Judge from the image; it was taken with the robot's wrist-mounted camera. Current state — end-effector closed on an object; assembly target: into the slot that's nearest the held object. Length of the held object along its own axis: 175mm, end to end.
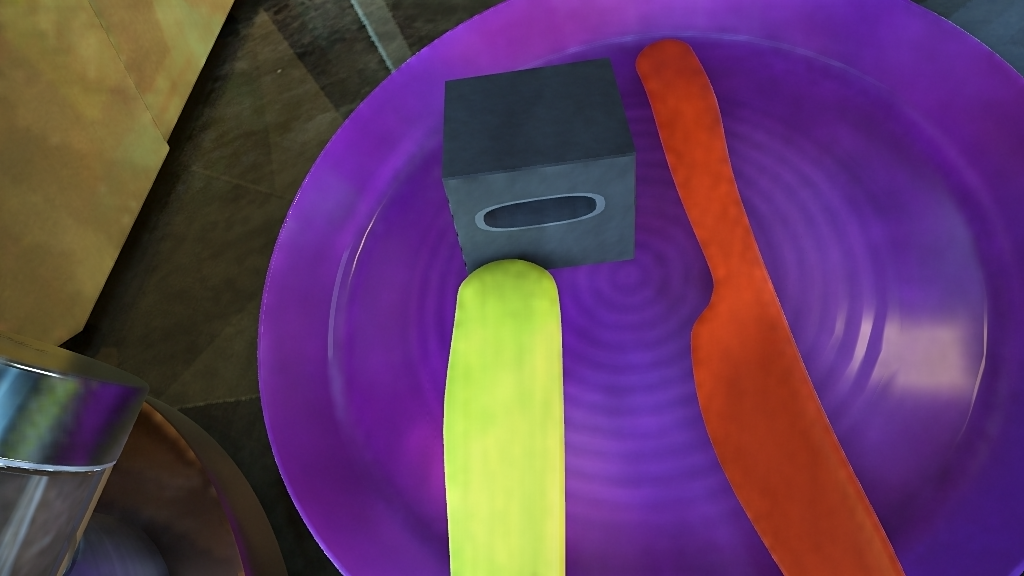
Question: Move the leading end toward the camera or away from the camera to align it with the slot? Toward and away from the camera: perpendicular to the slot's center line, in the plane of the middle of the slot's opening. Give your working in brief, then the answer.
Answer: Leading end at (504, 262), slot at (539, 212)
Gap along the axis ≈ 0.7 mm
Pushed straight in, it lands at (504, 259)
Its miss has a component of 44.3 px away from the camera
Scale that way ≈ 3.74 px/mm
Offset = 44.3 / 3.74 = 11.8 mm
Final answer: Toward
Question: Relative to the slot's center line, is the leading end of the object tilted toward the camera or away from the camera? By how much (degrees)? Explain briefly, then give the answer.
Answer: If it were straight, the object would be seen about 47° from end-on
It's seen about 41° from end-on
Its rear end leans 47 - 41 = 6° toward the camera, so its leading end points away from the camera
Final answer: 6° away
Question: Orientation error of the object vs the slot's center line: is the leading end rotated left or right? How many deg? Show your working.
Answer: Leading end at (504, 262)
50 mm back along its center line: (509, 495)
If it were straight, that would be at (518, 509)
The difference has a component of 7.6 px left
At about 6.91 px/mm, that's 7.6 / 6.91 = 1.1 mm
Its rear end leans asin(1.1 / 50) = 1° that way, so its leading end points right
Final answer: 1° right
